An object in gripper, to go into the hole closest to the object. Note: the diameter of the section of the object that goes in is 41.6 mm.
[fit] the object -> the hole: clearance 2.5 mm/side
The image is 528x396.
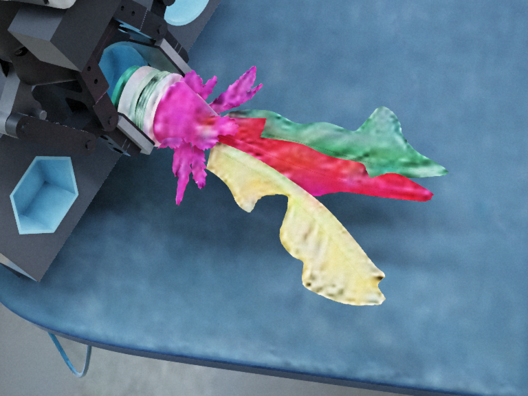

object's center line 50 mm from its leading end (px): (204, 124)
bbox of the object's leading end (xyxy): [109, 65, 143, 124]
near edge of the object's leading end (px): (113, 90)
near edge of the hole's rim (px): (89, 75)
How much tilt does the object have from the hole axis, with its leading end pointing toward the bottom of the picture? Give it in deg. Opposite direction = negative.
0
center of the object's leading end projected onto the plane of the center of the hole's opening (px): (114, 90)
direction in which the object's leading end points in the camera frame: [-0.88, -0.35, 0.33]
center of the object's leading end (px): (126, 94)
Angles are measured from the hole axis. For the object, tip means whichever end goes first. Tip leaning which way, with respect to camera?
Toward the camera.
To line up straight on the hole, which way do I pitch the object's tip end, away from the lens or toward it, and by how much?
Away from the lens, 16°
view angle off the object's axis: 64 deg
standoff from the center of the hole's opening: 10.1 mm
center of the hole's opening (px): (116, 86)
